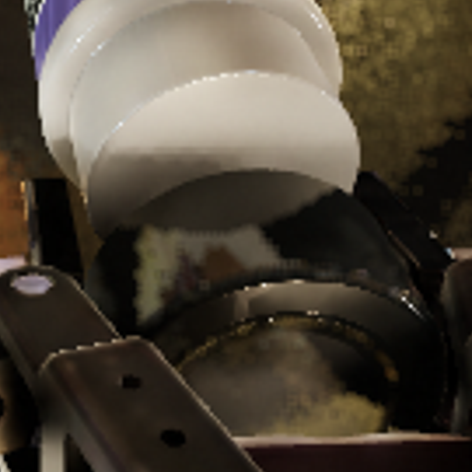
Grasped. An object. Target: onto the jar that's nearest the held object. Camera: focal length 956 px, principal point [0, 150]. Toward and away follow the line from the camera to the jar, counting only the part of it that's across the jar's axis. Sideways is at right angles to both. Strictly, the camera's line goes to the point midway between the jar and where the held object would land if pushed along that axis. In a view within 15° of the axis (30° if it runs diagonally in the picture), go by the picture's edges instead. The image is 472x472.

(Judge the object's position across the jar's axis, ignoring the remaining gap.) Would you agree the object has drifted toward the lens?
No

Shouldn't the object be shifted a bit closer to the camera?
Yes

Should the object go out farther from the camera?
No

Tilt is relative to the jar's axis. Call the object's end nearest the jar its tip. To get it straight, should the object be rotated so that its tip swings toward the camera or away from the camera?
Toward the camera

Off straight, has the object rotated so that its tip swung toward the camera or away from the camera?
Away from the camera

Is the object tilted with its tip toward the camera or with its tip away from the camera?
It's tilted 6° with its tip away from the camera.
